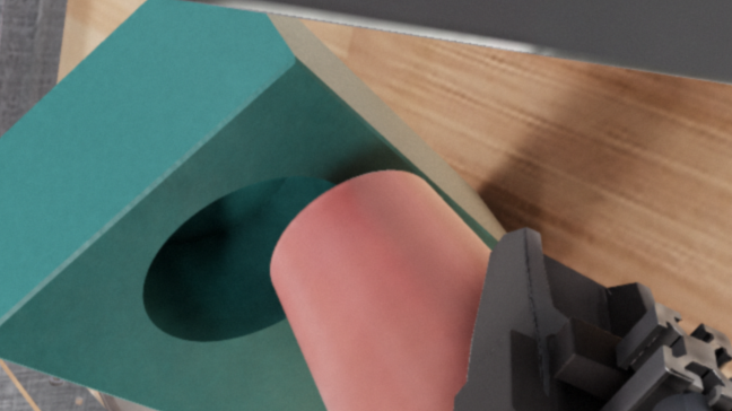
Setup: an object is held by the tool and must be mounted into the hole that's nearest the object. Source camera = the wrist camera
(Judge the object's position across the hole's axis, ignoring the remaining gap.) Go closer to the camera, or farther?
Farther.

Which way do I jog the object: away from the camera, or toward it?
away

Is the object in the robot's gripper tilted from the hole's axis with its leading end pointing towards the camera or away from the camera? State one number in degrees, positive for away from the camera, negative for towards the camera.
1

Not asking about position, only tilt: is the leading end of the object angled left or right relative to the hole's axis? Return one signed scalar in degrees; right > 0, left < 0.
-1

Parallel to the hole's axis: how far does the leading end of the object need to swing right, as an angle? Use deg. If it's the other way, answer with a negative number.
1

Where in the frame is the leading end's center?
(353, 239)

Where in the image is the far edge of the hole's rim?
(290, 315)

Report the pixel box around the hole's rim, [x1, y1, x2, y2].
[143, 176, 359, 341]

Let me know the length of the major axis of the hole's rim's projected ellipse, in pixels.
235

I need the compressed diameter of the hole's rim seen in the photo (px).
137

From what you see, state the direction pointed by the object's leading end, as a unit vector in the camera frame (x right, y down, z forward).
[-0.46, -0.71, 0.53]

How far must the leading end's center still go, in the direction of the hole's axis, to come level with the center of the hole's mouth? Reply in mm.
9.6 mm

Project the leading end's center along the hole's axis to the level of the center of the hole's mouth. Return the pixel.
(329, 201)

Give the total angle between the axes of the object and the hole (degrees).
1
